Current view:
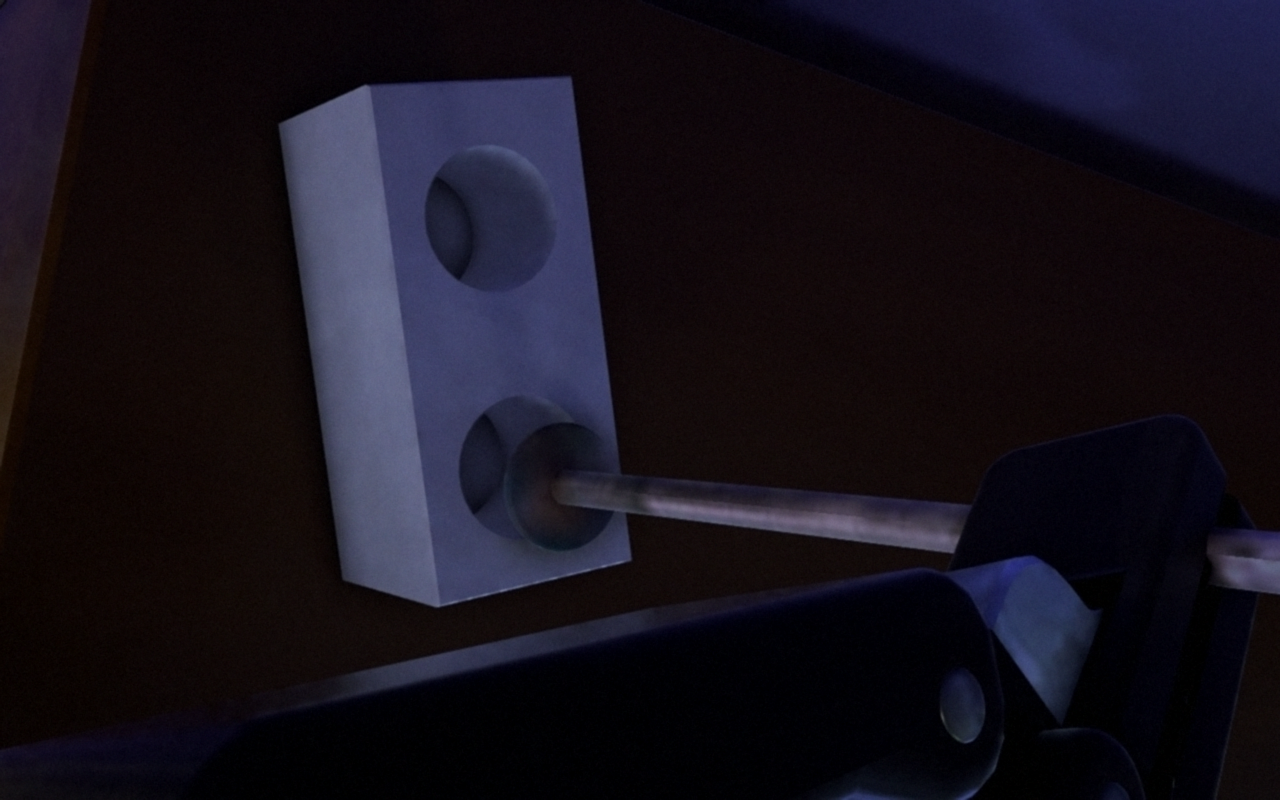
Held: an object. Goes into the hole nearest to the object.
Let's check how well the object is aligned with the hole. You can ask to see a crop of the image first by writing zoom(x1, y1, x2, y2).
zoom(390, 270, 900, 780)
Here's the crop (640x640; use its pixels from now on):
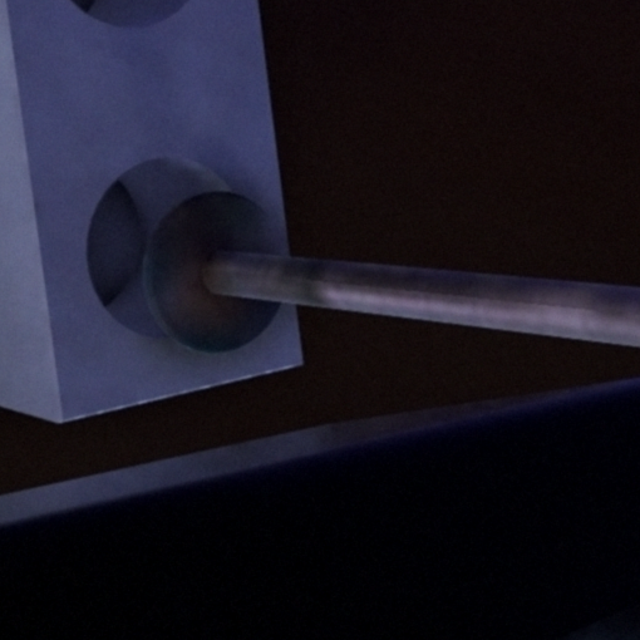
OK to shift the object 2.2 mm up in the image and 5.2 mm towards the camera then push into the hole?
Yes. It's already straight, so go ahead.
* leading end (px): (212, 271)
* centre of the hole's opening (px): (169, 248)
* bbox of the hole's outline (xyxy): [86, 157, 248, 338]
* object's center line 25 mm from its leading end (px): (331, 283)
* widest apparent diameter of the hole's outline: 182 px
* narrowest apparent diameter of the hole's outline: 161 px
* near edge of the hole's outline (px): (86, 239)
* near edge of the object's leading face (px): (141, 264)
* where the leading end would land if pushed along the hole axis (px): (206, 270)
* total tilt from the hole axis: 1°
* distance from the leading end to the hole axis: 5.7 mm
